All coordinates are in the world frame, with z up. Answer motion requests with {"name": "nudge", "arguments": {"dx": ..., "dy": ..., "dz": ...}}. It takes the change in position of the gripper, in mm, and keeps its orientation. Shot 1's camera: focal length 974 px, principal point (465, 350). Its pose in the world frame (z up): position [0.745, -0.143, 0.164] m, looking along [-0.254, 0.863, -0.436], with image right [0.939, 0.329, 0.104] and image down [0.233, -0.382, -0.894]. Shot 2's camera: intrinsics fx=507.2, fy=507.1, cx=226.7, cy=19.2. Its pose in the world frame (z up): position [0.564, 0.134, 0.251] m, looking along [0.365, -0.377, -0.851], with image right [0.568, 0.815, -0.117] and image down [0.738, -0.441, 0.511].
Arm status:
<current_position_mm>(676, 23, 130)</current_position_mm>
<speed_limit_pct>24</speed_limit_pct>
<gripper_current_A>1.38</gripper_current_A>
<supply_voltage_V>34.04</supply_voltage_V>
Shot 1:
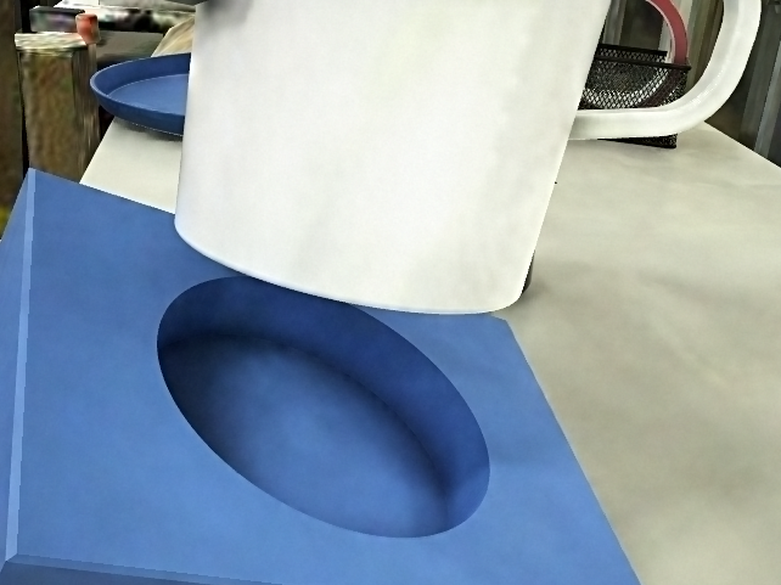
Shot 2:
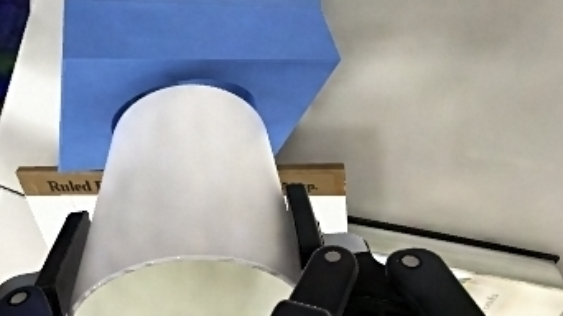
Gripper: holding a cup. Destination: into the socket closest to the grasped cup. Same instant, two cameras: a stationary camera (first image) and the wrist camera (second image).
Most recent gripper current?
1.38 A

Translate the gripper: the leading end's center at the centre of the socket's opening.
{"name": "nudge", "arguments": {"dx": 3, "dy": -11, "dz": -24}}
